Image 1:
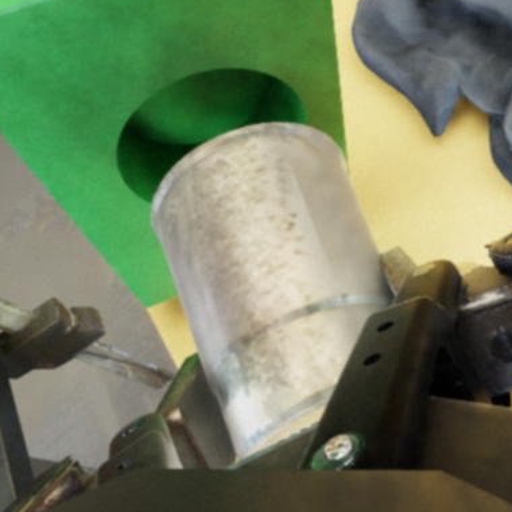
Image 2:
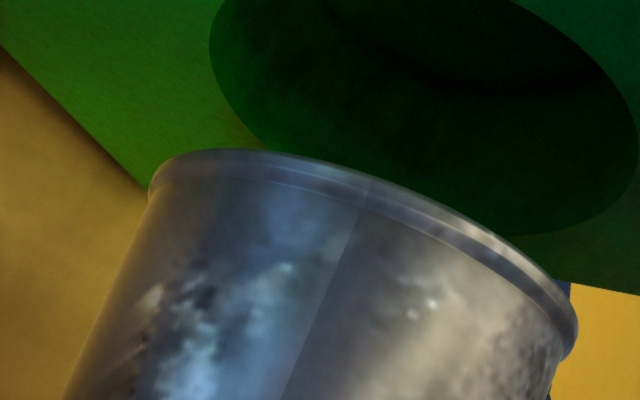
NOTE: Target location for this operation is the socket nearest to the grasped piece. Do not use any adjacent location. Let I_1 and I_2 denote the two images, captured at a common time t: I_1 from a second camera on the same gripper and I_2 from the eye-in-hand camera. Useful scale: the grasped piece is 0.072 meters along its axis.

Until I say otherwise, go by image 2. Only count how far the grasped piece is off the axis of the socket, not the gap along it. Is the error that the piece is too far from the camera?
Yes
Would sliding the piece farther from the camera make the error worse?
Yes
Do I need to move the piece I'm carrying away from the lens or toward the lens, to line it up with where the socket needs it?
I need to move it toward the lens.
